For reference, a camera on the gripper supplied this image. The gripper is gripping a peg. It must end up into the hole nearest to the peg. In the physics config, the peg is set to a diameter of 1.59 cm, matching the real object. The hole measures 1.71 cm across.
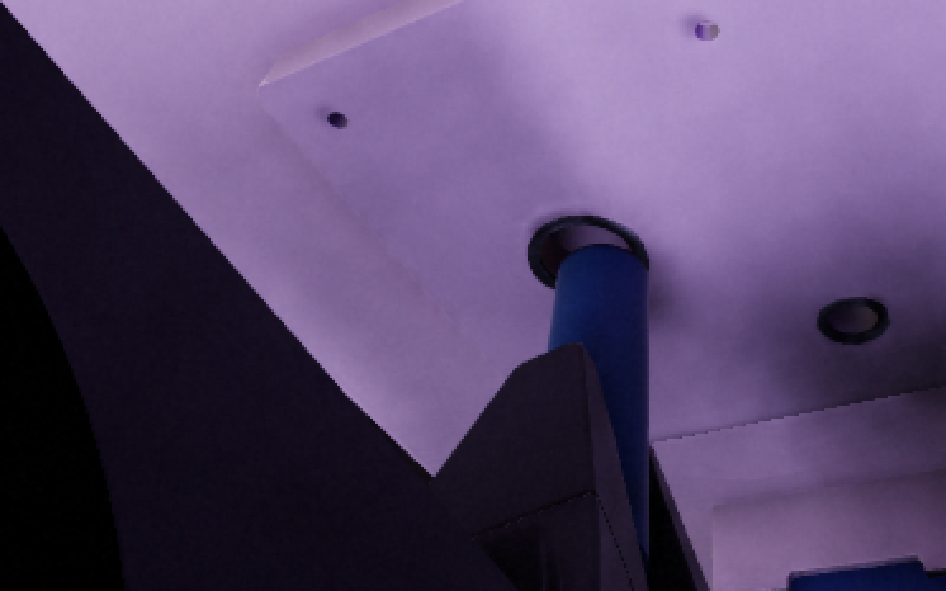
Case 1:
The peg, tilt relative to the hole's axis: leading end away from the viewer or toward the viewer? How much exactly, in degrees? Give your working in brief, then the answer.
If it were straight, the peg would be seen about 50° from end-on
It's seen about 43° from end-on
Its tail end leans 50 - 43 = 7° toward the viewer, so its leading end points away from the viewer
Answer: 7 degrees away
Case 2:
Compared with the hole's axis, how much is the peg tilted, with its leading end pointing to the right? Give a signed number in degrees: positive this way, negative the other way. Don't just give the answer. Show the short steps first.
Leading end at [603, 277]
10 mm back along its center line: [600, 320]
If it were straight, that would be at [597, 325]
The difference has a component of 1.9 px to the right
At about 6.13 px/mm, that's 1.9 / 6.13 = 0.3 mm
Its tail end leans asin(0.3 / 10) = 2° that way, so its leading end points to the left
Answer: -2
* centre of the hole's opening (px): [586, 259]
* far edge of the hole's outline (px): [583, 291]
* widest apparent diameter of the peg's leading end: 91 px
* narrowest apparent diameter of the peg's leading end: 70 px
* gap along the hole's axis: 3.5 mm
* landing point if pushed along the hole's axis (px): [605, 261]
